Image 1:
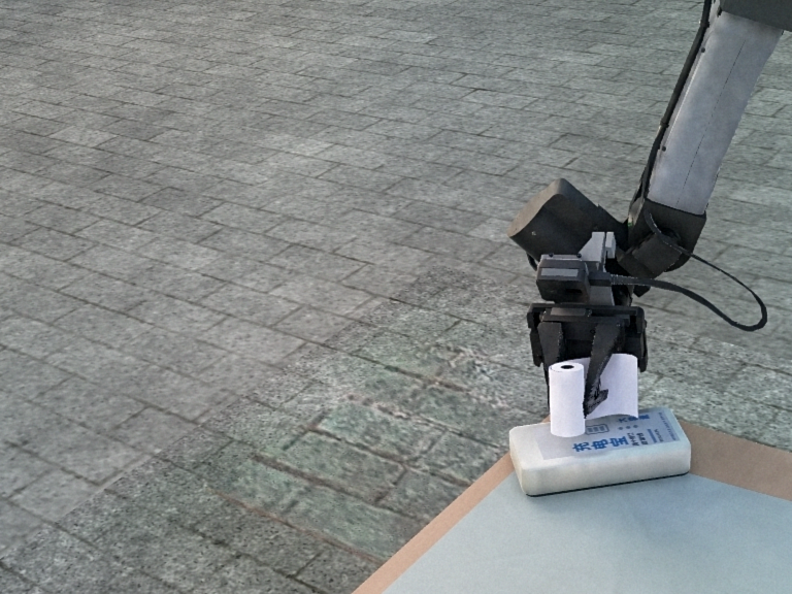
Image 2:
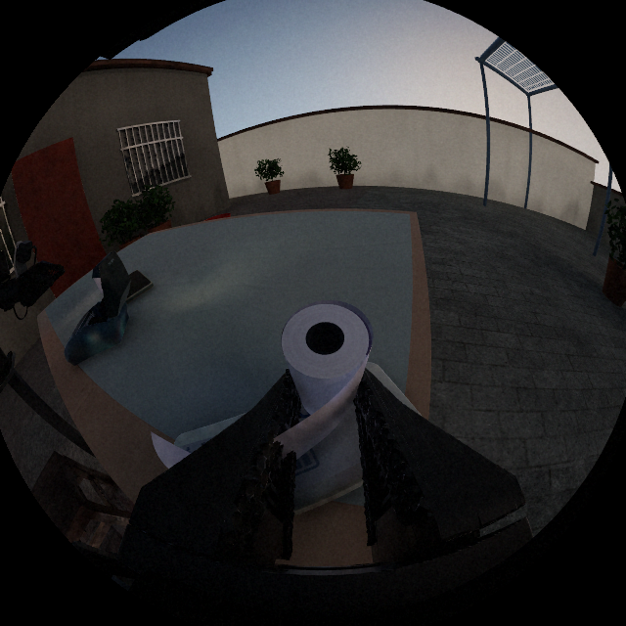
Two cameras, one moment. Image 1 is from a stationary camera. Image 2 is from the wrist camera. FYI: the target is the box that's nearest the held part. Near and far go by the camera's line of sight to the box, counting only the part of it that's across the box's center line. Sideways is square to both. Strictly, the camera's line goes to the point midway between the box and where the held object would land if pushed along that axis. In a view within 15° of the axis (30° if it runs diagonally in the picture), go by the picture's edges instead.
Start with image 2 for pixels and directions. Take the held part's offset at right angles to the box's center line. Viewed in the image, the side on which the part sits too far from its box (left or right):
Right
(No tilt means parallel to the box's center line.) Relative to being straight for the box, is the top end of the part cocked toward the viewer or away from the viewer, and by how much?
Toward the viewer, 14°
